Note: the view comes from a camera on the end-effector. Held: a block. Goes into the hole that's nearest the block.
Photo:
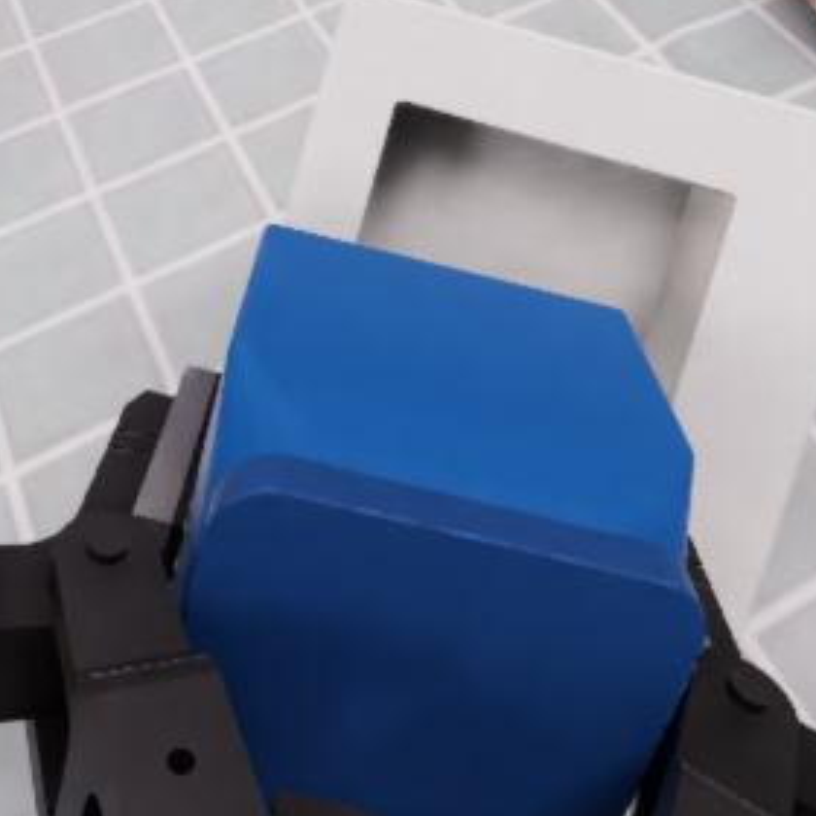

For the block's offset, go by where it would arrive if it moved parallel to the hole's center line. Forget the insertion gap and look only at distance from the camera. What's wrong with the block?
Too far from the camera.

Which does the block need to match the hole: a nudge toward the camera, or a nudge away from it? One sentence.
It needs a nudge toward the camera.

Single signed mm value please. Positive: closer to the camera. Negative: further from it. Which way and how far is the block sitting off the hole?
-9.7

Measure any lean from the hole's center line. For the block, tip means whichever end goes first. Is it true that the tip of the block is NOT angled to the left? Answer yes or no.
yes

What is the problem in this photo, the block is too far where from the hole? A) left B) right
A

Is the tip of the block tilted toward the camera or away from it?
toward

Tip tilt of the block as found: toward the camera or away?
As found, the tip is tilted 13° toward the camera.
